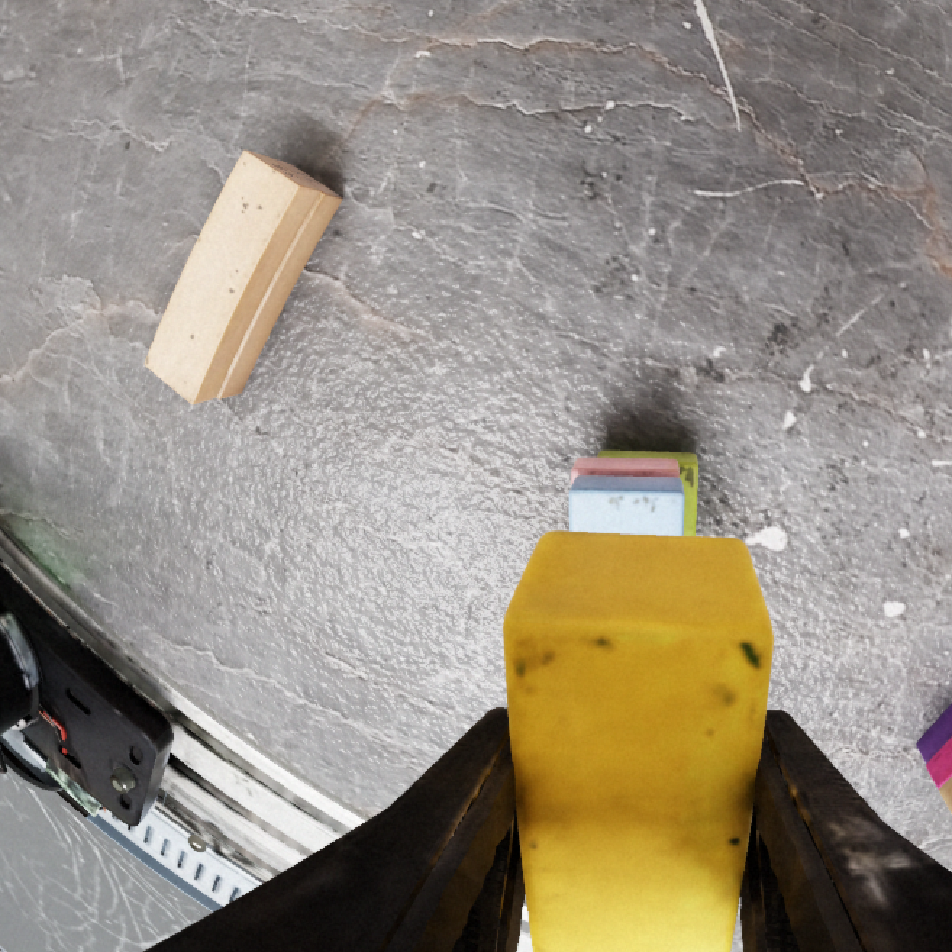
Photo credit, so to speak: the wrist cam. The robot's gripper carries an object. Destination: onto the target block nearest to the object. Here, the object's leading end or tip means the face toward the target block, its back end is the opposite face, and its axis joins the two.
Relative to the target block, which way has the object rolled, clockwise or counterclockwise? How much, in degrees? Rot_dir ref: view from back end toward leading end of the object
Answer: clockwise, 1°
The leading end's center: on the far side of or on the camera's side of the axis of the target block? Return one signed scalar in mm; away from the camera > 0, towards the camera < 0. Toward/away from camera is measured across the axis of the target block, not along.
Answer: -16.5
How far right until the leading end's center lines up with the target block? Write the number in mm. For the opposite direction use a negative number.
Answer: -4.0
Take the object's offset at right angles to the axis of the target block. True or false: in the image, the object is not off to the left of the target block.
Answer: True
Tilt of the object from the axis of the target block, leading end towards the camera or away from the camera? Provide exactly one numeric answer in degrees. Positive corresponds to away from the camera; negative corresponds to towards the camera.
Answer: 0
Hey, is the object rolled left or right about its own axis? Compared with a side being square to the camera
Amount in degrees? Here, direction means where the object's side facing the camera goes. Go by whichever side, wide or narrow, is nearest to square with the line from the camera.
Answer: left, 1°
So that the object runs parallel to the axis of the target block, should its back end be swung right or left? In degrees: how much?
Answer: 0°
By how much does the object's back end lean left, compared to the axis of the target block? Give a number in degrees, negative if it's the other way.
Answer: 0
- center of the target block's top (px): (625, 603)
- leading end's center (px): (638, 708)
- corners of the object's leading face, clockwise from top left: (542, 526), (746, 533), (716, 844), (553, 838)
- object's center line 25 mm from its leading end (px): (633, 815)
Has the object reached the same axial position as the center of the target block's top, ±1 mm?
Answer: no
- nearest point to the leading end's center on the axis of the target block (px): (608, 787)
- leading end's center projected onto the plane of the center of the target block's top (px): (645, 545)
